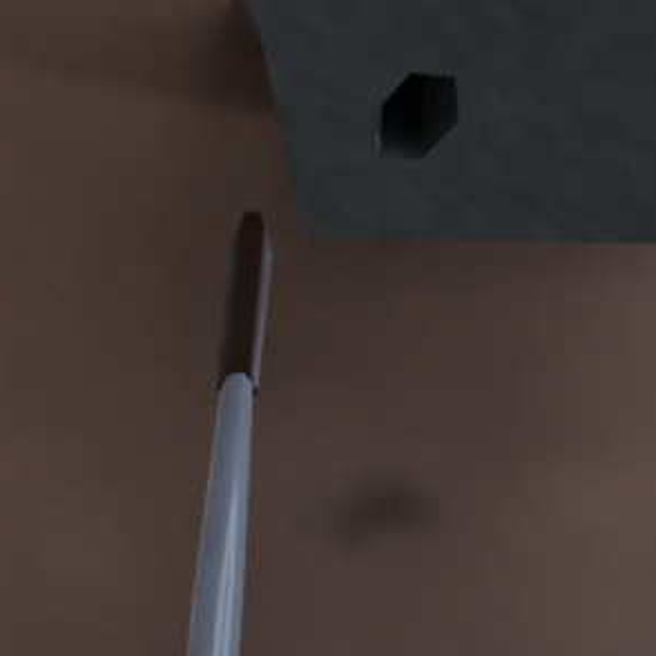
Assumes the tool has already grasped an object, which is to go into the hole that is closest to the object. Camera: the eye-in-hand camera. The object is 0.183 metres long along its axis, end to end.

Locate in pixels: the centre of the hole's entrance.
[415, 117]
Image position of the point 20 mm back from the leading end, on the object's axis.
[221, 572]
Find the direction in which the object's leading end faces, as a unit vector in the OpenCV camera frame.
[0.10, -0.79, 0.60]
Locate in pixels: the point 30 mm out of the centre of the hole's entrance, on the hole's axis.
[392, 611]
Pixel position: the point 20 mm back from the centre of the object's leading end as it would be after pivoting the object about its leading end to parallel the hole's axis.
[213, 569]
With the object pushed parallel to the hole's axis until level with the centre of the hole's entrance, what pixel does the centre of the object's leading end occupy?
[265, 100]
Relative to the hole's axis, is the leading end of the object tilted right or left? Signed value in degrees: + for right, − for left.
-1
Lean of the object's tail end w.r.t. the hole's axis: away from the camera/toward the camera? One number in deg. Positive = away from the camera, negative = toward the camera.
+1
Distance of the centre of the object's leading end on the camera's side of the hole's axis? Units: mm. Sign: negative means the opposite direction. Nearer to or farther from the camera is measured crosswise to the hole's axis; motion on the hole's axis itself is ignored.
+0.5
